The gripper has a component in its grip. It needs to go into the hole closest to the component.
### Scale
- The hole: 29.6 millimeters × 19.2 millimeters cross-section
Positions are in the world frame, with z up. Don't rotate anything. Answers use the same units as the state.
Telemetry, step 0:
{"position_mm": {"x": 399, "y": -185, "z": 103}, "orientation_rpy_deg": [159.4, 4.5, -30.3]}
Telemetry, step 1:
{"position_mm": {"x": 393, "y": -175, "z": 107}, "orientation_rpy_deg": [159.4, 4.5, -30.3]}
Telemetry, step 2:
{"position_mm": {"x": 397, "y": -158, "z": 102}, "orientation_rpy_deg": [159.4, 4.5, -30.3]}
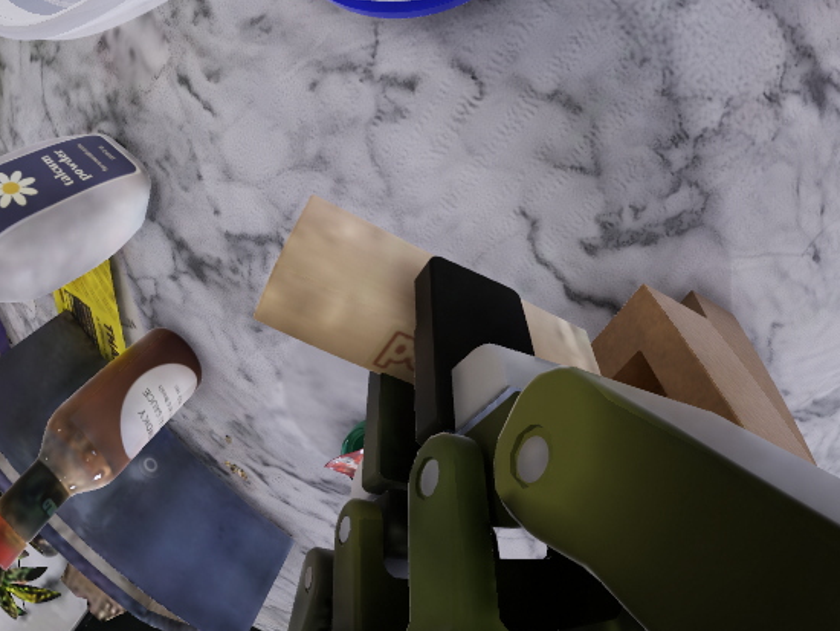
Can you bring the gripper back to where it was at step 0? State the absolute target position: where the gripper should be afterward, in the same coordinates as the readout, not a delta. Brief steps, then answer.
Now at {"x": 397, "y": -158, "z": 102}
Move by {"x": 2, "y": -27, "z": 1}
x: 397 + 2 = 399
y: -158 - 27 = -185
z: 102 + 1 = 103
So: {"x": 399, "y": -185, "z": 103}
